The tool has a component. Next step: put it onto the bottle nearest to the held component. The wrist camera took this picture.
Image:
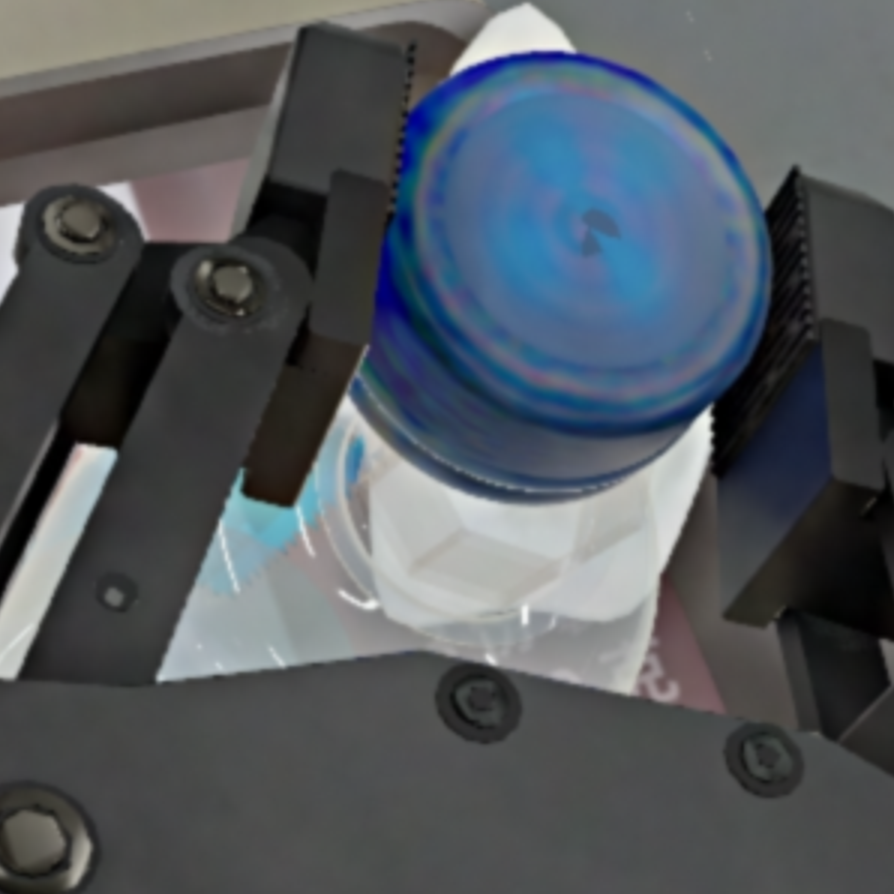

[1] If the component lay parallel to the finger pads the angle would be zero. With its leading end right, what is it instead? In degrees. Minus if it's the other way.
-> -0.1
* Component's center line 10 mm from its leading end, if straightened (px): [563, 271]
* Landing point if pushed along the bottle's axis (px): [403, 417]

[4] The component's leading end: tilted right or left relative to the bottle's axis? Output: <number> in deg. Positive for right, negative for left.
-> +3.9

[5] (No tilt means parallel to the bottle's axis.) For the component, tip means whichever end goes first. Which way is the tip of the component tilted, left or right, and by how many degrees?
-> Right, 3.9 degrees
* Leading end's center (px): [511, 318]
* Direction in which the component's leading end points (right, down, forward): [-0.36, 0.42, 0.84]
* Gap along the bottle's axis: 2.5 cm
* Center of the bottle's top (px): [535, 437]
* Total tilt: 4.1°
